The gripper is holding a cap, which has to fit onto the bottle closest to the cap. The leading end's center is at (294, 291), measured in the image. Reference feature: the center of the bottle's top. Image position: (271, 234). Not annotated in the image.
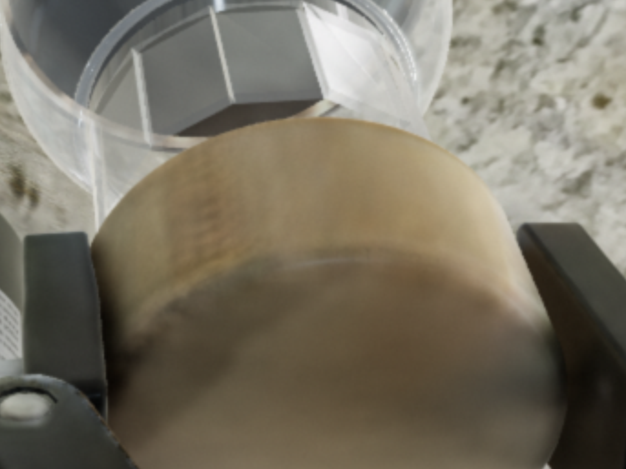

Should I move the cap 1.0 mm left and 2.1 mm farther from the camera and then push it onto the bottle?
Yes. It's already straight, so go ahead.
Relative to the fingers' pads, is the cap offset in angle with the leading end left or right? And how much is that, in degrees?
0 degrees
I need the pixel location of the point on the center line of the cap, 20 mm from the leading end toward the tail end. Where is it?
(323, 419)
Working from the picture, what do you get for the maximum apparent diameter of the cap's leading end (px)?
438 px
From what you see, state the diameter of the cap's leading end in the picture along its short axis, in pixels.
322 px
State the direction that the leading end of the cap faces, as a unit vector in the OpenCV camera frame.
[-0.03, -0.59, 0.81]
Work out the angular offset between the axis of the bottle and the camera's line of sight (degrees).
42 degrees
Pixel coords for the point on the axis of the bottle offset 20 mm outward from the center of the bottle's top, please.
(299, 350)
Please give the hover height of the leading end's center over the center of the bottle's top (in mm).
12.7 mm
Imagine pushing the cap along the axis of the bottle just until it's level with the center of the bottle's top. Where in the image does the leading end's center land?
(276, 219)
